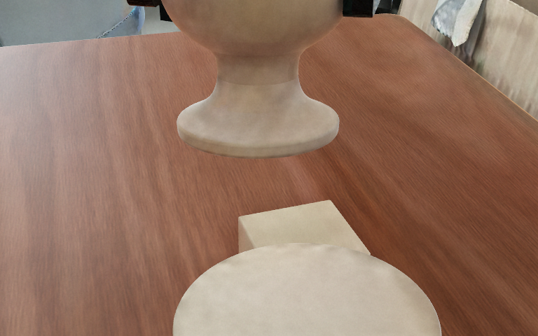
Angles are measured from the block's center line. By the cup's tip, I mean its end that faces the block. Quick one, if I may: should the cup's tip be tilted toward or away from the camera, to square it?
Away
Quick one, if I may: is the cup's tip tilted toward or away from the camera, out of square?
Toward
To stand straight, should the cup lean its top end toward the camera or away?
toward
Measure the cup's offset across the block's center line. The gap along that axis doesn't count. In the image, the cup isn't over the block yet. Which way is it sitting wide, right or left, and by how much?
Left, 11.8 mm
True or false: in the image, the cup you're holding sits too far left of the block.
True
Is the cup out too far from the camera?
Yes
